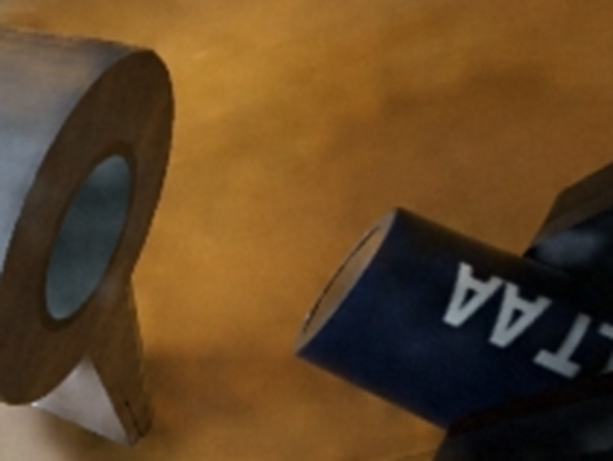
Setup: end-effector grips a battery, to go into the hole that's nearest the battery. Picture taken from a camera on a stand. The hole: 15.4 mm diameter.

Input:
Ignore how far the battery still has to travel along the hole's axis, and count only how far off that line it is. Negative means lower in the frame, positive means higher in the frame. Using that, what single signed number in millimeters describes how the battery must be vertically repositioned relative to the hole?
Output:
-3 mm
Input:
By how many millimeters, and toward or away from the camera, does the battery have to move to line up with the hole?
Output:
6 mm toward the camera.
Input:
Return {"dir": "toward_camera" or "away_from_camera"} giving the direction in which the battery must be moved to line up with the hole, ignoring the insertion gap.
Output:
{"dir": "toward_camera"}
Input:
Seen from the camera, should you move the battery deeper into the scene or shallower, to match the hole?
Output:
Shallower
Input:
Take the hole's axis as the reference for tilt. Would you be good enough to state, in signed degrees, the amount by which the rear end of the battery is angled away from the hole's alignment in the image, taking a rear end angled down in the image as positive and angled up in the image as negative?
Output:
+9°
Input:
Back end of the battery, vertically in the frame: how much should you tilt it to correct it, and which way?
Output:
9°, up
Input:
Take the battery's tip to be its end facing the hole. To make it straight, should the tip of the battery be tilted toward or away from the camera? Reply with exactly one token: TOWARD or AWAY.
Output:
AWAY
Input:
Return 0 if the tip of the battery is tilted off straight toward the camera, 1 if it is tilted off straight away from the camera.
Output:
0
